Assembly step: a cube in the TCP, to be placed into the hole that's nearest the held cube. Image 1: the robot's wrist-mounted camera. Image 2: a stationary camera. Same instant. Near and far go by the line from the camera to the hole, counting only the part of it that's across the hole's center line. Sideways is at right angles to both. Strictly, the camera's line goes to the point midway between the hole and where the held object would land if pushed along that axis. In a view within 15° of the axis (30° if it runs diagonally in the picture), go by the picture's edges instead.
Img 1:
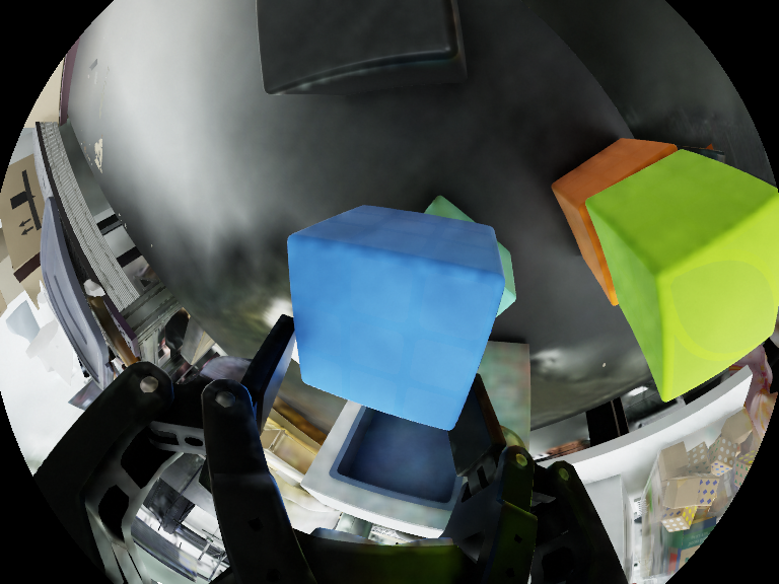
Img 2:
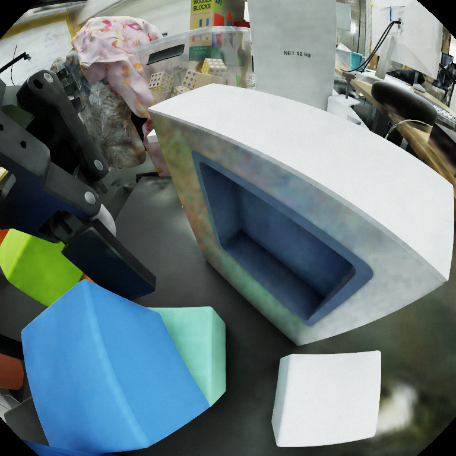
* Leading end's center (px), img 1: [393, 362]
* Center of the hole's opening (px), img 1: [405, 442]
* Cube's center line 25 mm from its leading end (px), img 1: [399, 312]
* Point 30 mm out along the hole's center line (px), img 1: [399, 414]
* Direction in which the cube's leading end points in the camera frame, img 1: [-0.08, 0.88, 0.47]
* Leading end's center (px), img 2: [154, 358]
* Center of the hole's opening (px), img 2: [262, 254]
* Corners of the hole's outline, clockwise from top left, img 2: [198, 159], [364, 273], [305, 321], [219, 245]
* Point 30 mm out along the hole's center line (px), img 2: [204, 306]
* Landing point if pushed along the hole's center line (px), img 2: [263, 264]
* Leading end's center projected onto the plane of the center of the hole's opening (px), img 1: [407, 431]

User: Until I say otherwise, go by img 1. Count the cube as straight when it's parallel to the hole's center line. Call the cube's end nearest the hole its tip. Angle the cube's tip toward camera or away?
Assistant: away

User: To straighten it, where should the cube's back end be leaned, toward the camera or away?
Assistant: It should be leaned toward the camera.

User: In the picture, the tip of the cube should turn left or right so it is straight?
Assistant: right

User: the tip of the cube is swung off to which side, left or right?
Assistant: left

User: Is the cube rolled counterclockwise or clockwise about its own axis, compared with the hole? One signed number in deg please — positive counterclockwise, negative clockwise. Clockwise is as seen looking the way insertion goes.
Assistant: +1

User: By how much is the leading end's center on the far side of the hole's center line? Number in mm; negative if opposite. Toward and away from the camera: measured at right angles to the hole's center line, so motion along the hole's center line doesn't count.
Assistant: +7

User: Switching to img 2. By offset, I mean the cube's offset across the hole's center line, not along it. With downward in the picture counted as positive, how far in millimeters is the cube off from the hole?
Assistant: +3 mm

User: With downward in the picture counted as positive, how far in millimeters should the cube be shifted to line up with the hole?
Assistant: -3 mm

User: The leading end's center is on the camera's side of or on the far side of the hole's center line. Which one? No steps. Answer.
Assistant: Far side

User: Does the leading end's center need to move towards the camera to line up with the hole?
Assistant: Yes

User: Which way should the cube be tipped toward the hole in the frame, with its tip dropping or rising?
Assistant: rising
